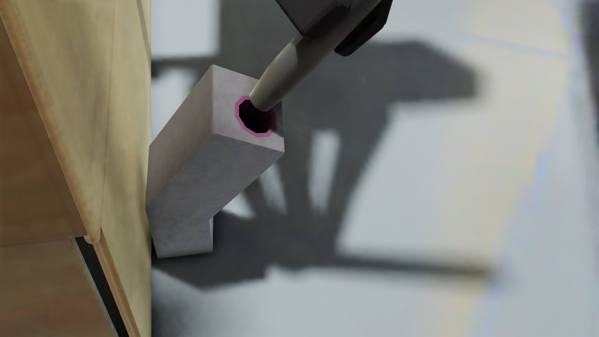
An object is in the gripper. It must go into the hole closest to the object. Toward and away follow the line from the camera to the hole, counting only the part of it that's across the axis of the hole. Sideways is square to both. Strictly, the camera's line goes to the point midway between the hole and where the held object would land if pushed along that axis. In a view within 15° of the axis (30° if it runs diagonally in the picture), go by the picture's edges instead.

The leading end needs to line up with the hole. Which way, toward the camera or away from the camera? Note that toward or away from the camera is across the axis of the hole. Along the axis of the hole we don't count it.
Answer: toward

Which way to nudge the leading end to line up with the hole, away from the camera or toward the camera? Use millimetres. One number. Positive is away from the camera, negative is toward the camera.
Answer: -2.2

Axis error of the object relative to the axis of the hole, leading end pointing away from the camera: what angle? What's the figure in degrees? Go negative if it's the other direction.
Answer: -9

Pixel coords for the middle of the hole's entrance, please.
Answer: [255, 116]

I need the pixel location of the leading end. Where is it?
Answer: [259, 101]

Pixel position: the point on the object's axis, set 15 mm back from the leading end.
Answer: [292, 65]

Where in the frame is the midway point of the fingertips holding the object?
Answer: [343, 32]

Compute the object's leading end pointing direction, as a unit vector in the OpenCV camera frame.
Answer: [-0.60, 0.54, 0.59]

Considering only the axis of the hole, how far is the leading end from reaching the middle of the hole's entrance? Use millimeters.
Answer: 2.6 mm

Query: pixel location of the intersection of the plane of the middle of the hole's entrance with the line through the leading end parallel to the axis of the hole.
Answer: [254, 106]
